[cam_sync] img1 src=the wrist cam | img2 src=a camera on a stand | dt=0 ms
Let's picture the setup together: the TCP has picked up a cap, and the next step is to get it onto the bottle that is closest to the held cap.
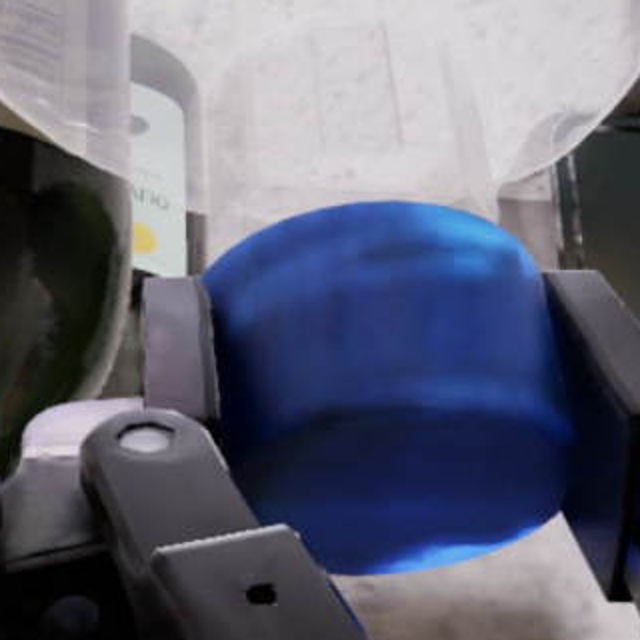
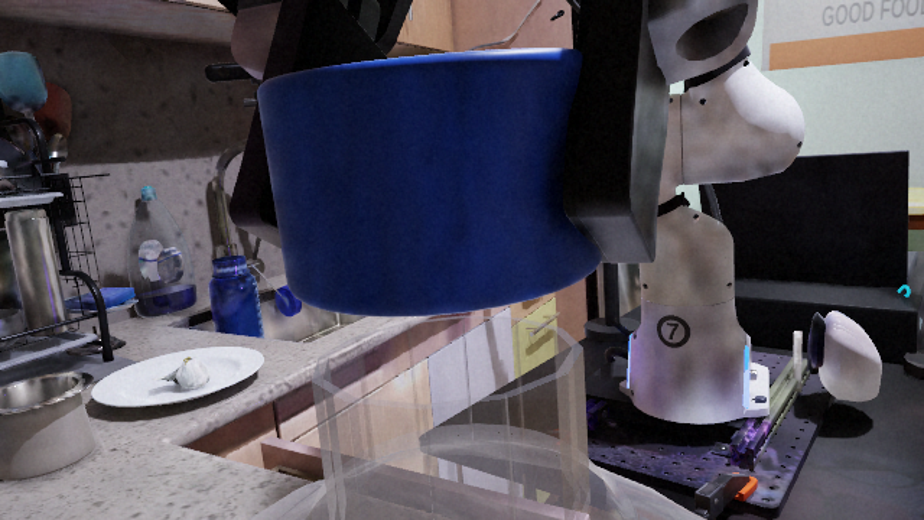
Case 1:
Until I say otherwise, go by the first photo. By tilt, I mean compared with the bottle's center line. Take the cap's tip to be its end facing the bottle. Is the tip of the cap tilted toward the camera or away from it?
toward
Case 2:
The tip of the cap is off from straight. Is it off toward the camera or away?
toward
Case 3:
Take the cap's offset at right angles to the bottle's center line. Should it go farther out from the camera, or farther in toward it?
Farther out from the camera, 2 mm.
